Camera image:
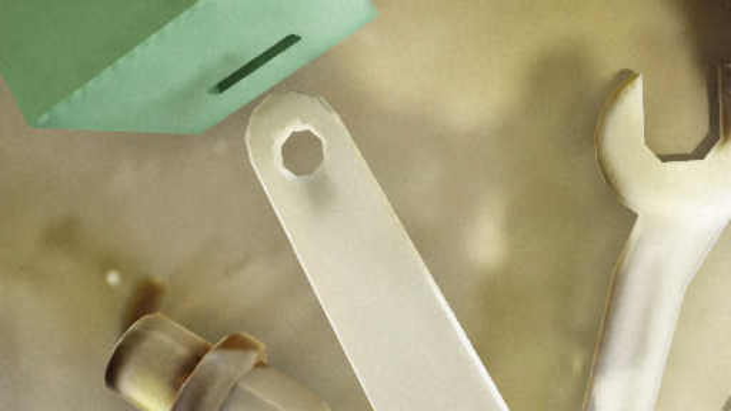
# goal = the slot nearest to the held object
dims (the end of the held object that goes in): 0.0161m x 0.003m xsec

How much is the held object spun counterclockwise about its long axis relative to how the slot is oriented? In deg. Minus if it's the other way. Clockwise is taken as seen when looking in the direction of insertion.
-6.6
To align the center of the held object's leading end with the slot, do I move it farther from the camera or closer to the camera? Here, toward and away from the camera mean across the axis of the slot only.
Farther
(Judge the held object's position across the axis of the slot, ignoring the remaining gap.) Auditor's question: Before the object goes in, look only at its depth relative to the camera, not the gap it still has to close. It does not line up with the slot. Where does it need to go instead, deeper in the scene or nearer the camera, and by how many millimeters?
Deeper in the scene, 12 mm
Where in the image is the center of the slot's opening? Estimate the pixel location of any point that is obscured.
[253, 65]
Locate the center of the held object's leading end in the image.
[271, 95]
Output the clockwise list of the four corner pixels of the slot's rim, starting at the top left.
[204, 92], [291, 32], [303, 37], [218, 95]
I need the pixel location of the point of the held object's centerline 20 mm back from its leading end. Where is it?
[333, 212]
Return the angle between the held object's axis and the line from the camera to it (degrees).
74.7
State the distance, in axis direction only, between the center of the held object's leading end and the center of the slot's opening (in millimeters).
9
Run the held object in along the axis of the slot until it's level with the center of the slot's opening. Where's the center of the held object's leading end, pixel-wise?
[242, 42]
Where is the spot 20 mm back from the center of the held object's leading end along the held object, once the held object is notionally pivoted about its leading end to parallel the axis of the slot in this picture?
[335, 211]
